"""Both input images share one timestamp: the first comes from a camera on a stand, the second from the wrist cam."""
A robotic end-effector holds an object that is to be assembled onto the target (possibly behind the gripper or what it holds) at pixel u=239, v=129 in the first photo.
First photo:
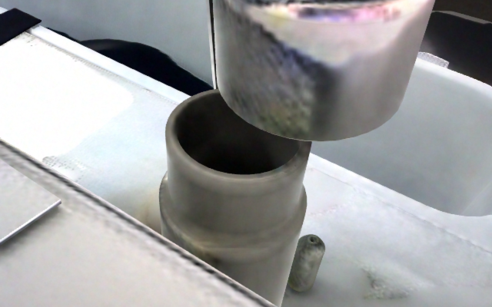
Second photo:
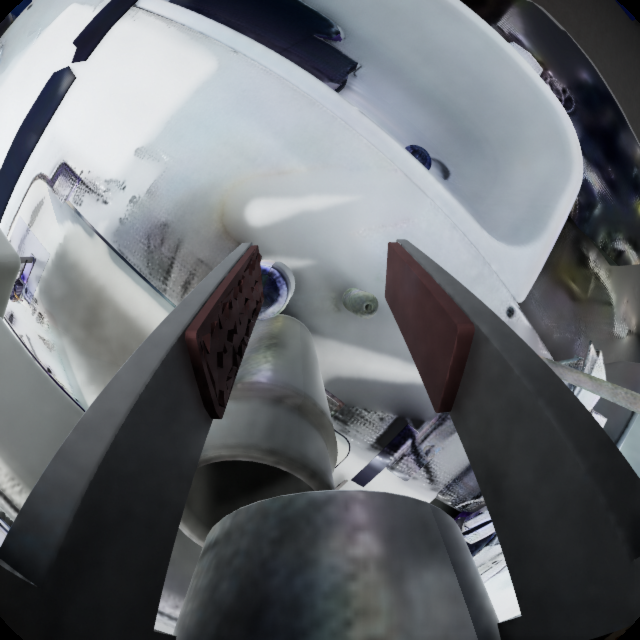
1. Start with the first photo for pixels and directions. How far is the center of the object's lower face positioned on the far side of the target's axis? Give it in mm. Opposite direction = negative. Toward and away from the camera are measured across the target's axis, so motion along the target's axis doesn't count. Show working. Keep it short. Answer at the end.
The first photo: leading end at (308, 78), target at (239, 129)
The second photo: leading end at (334, 570), target at (249, 517)
Let g be the gap along the axis, d the offset away from the first photo's camera, and s the offset to the right in the first photo
s ≈ 21.8 mm
In the first photo it looks 20.0 mm out along the axis: 0.77 g + 0.64 d - 0.05 s = 20.0
In the second photo it looks 11.9 mm out along the axis: 0.75 g - 0.66 d + 0.04 s = 11.9
Solving: g = 21.2 mm, d = 7.4 mm
Answer: 7.4

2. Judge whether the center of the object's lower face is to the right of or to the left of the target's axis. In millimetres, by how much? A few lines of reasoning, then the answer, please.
Leading end at (308, 78), target at (239, 129)
Gap along the axis ≈ 21.3 mm
Pushed straight on, it lands at (299, 125)
Its miss has a component of 58.6 px right
Scale that way ≈ 2.69 px/mm
Offset = 58.6 / 2.69 = 21.8 mm
Answer: Right, 21.8 mm

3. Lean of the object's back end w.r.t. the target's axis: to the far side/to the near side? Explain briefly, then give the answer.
Leading end at (308, 78)
20 mm back along its center line: (315, 26)
If it were straight, that would be at (319, 24)
The difference has a component of 1.8 px to the near side
At about 1.47 px/mm, that's 1.8 / 1.47 = 1.2 mm
Its back end leans asin(1.2 / 20) = 3° that way, so its leading end points to the far side
Answer: Near side

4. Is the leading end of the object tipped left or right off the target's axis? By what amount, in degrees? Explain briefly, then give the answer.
Leading end at (308, 78)
20 mm back along its center line: (315, 26)
If it were straight, that would be at (319, 24)
The difference has a component of 4.1 px left
At about 3.19 px/mm, that's 4.1 / 3.19 = 1.3 mm
Its back end leans asin(1.3 / 20) = 4° that way, so its leading end points right
Answer: Right, 4°

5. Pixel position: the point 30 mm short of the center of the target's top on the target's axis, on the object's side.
(245, 58)

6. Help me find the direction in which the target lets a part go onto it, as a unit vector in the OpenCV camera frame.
[-0.08, 0.73, 0.68]

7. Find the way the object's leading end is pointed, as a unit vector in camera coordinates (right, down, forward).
[-0.01, 0.69, 0.72]

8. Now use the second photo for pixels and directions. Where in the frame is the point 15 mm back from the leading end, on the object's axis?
(336, 622)

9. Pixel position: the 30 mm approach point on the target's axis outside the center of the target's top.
(238, 601)

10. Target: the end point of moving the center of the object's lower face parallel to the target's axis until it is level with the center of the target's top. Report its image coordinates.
(326, 514)
